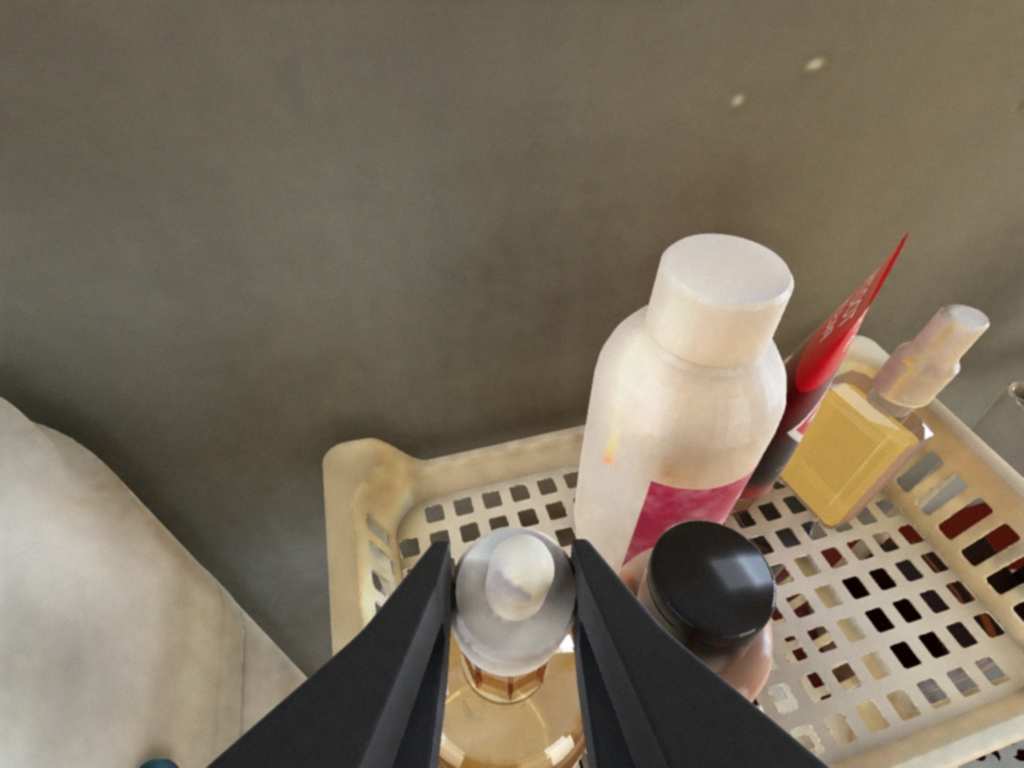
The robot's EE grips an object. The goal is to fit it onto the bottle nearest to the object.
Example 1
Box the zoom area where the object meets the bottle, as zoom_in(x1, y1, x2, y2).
zoom_in(370, 468, 670, 768)
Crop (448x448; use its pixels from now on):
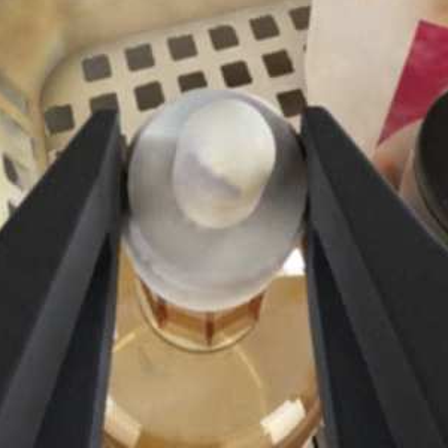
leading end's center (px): (208, 211)
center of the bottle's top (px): (204, 242)
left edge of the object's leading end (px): (119, 211)
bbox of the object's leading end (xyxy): [119, 122, 295, 311]
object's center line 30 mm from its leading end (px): (209, 158)
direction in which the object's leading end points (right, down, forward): [-0.01, 0.54, 0.84]
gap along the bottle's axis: 3.2 mm
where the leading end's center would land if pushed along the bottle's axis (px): (207, 220)
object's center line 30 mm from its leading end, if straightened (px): (209, 109)

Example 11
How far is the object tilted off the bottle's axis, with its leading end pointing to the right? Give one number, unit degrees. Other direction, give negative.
0

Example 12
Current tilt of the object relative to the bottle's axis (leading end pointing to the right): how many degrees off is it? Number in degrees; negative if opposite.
0

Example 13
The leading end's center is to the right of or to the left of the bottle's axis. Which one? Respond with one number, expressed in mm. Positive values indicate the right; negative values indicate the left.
0.5

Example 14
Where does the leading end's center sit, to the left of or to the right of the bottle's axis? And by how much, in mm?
right, 0.5 mm

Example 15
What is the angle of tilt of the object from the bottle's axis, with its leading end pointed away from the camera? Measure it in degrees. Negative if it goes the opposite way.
11

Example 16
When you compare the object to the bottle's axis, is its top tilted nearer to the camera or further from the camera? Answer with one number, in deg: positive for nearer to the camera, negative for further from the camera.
11

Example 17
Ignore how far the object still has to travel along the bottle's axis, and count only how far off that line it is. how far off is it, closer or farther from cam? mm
farther, 3.1 mm
